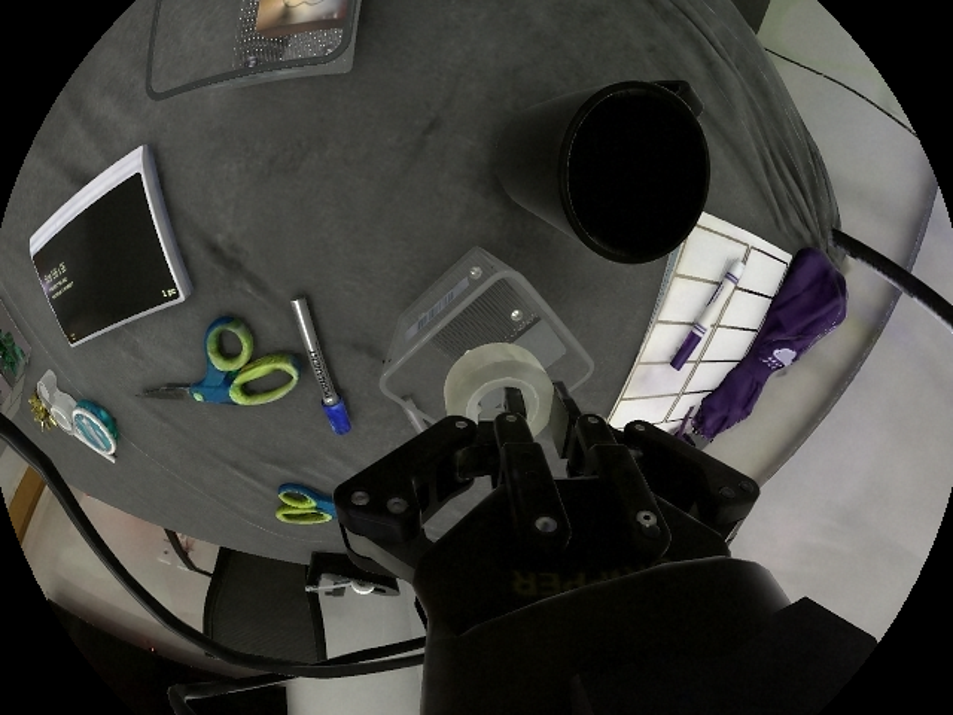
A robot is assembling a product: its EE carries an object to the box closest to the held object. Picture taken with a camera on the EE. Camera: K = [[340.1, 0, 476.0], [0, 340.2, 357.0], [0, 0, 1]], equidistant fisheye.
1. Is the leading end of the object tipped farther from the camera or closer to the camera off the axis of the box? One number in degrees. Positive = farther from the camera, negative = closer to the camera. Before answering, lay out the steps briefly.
If it were straight, the object would be seen about 44° from end-on
It's seen about 34° from end-on
Its tail end leans 44 - 34 = 10° closer to the camera, so its leading end points farther from the camera
Final answer: 10

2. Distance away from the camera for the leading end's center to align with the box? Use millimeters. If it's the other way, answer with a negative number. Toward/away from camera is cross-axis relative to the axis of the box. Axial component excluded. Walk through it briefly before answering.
Leading end at [497, 388], box at [495, 378]
Gap along the axis ≈ 19.7 mm
Pushed straight in, it lands at [489, 365]
Its miss has a component of 14.5 px closer to the camera
Scale that way ≈ 1.31 px/mm
Offset = 14.5 / 1.31 = 11.1 mm
Final answer: 11.1
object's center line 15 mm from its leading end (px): [503, 404]
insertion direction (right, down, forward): [-0.19, -0.59, 0.79]
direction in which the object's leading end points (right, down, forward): [-0.14, -0.45, 0.88]
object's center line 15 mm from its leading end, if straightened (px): [504, 408]
